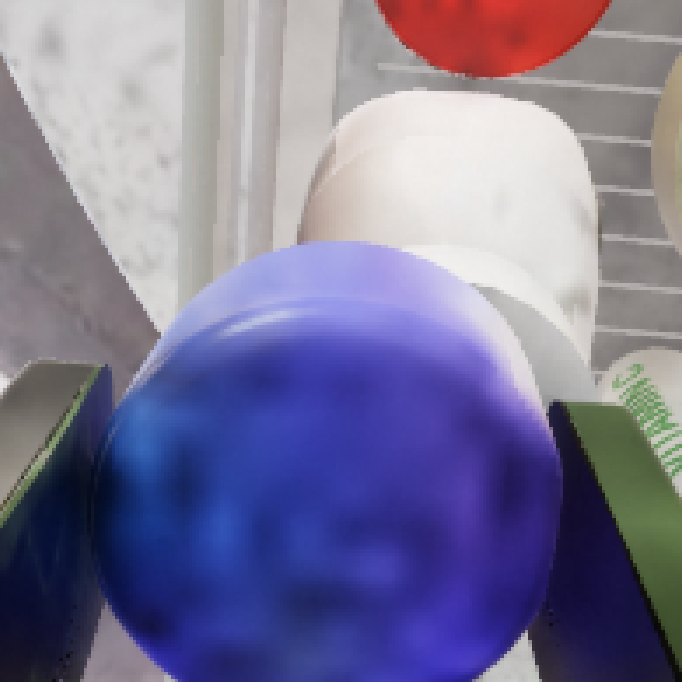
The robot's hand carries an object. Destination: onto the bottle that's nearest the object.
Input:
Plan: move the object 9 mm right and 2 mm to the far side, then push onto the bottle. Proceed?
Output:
No. Tilt the object's tail end 3.7° left and 5.1° to the near side, pivoting on its leading end. Then make that move, and slide it straight on.
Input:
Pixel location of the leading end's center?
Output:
[337, 442]
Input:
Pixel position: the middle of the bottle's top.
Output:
[430, 455]
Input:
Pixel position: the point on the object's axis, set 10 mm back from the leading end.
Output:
[332, 499]
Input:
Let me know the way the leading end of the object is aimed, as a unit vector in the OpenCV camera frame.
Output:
[-0.01, -0.41, 0.91]
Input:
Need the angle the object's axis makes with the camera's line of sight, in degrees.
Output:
29.0
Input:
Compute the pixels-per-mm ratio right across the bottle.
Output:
10.0
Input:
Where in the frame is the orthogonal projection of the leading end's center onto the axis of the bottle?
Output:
[430, 477]
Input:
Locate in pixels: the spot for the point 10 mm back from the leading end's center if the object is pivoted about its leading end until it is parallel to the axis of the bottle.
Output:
[325, 488]
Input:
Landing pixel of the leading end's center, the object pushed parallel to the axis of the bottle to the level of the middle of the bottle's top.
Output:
[342, 421]
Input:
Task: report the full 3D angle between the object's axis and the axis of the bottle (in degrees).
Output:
6.3
